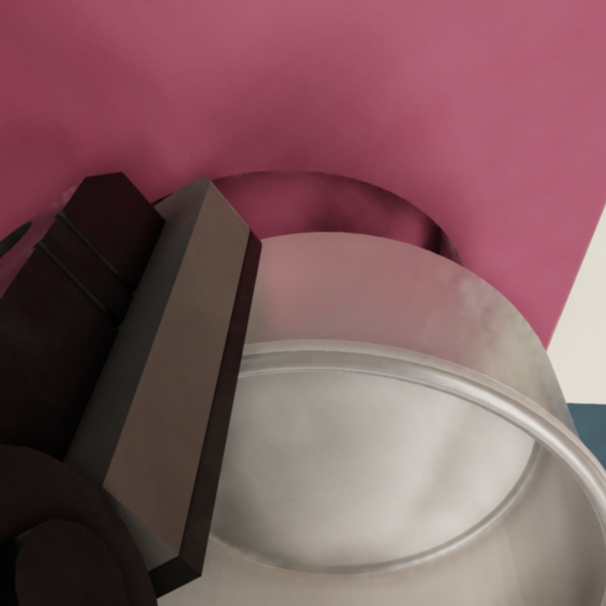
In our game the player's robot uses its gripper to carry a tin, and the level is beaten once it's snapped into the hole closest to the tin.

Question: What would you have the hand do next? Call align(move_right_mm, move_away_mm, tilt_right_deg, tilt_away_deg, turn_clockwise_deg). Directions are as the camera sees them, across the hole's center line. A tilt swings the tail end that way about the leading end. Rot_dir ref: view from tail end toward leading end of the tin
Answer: align(-5.1, 1.8, 10, 12, 0)
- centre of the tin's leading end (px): [330, 423]
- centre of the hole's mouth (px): [269, 341]
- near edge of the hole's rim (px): [234, 174]
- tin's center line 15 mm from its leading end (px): [325, 534]
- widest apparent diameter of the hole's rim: 418 px
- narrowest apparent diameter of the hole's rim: 290 px
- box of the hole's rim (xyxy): [56, 170, 469, 465]
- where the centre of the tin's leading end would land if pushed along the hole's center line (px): [309, 323]
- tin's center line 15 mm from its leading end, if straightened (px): [357, 552]
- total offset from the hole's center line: 5.4 mm
